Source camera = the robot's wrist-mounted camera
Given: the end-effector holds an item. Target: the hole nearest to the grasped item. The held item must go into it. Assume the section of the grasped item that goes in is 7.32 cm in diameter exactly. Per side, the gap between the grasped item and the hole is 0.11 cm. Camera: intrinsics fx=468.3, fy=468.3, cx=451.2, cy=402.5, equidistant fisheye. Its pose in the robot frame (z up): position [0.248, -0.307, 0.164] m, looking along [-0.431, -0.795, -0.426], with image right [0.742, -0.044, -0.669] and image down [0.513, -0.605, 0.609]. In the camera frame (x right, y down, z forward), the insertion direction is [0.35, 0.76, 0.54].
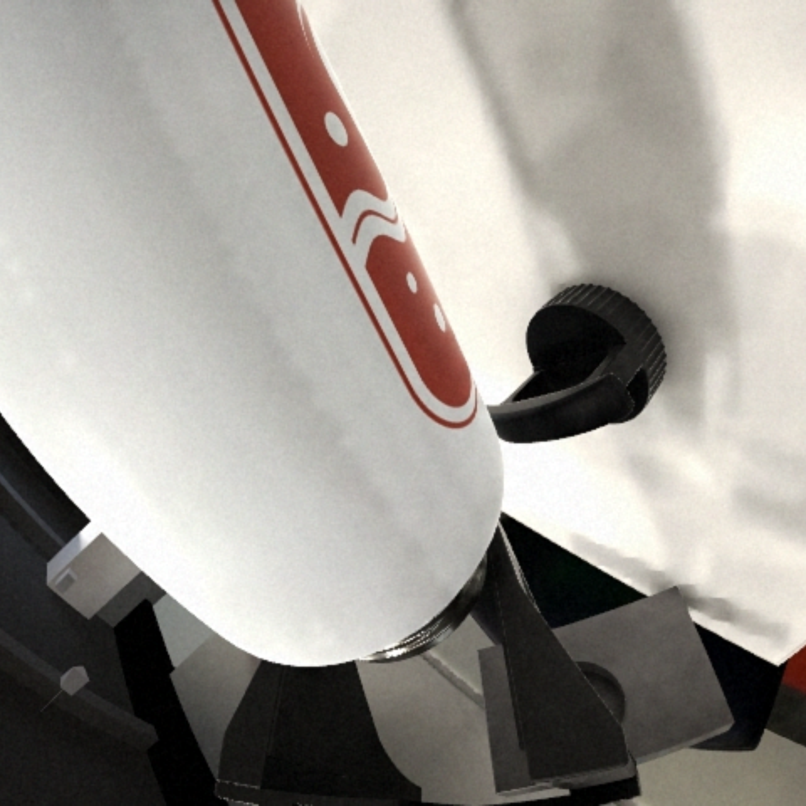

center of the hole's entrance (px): (571, 708)
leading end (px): (398, 578)
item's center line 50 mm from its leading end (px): (309, 467)
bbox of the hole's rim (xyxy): [520, 661, 625, 758]
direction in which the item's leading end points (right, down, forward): [0.37, 0.77, 0.52]
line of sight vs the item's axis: 43.7 deg
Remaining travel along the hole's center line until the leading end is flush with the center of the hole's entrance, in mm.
Hard to tell at this size: roughly 200 to 236 mm. A closer look would settle it.
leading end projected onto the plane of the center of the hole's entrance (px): (543, 735)
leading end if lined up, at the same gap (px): (464, 522)
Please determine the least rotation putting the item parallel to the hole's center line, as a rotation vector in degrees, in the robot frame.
[0, 0, -2]
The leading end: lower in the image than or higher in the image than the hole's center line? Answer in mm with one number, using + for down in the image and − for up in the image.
16.7
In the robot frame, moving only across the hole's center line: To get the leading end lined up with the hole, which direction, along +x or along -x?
+x
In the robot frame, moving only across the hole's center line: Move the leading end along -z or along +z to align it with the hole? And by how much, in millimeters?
-z, 27.2 mm
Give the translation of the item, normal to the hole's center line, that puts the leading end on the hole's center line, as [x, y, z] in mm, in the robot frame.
[3.0, 1.4, -27.2]
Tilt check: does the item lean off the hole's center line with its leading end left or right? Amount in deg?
right, 1.6 deg
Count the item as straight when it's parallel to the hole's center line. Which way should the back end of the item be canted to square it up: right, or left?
It should be canted right.
